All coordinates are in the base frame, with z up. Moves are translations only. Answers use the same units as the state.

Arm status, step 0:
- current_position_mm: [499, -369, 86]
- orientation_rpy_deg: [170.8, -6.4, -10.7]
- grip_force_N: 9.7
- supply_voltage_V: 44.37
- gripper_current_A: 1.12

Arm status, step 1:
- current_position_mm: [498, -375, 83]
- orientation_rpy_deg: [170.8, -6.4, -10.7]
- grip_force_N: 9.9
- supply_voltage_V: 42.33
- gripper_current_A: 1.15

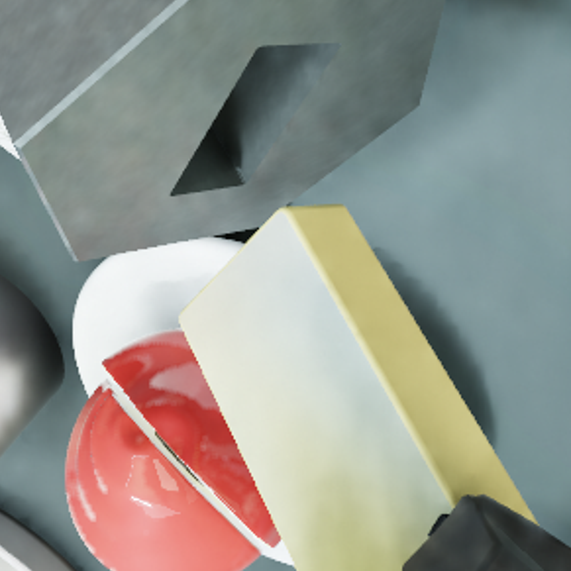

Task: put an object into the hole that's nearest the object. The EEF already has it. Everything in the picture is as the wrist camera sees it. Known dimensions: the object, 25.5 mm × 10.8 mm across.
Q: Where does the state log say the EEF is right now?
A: [498, -375, 83]
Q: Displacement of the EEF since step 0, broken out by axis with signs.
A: [-1, -6, -3]
